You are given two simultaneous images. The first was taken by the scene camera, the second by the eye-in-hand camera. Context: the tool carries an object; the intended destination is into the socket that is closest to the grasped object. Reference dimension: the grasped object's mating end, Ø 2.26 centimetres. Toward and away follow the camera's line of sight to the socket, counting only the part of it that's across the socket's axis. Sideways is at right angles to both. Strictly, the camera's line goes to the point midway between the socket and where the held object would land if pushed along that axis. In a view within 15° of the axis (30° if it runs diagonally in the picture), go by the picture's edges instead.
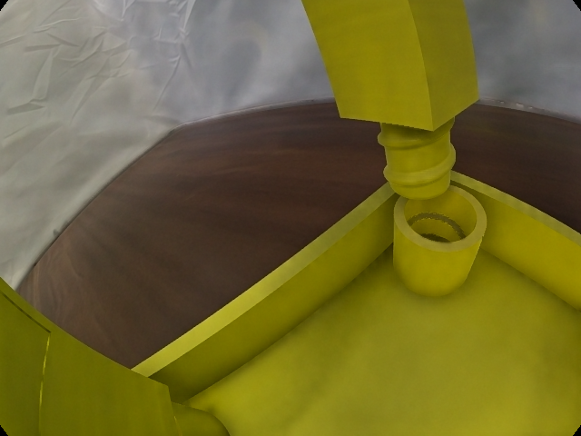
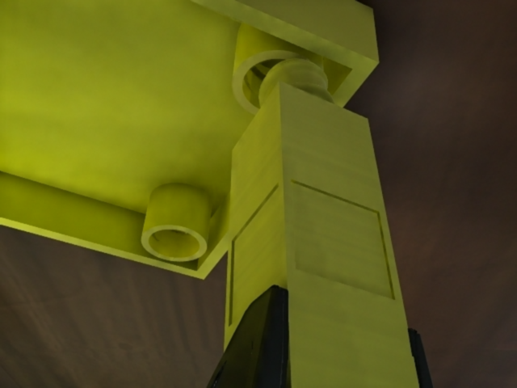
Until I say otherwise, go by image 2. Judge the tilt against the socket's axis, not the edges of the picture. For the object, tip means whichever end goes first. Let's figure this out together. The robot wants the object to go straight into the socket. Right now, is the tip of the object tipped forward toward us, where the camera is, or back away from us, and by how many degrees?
Back away from us, 4.2 degrees.
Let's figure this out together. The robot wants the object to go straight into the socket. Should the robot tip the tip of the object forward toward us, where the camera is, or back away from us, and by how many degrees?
Forward toward us, 4.2 degrees.
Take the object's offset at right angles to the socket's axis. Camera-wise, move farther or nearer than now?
Farther
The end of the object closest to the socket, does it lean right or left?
It leans left.
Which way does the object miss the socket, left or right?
right
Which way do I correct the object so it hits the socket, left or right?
left
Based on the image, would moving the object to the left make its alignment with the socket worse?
No
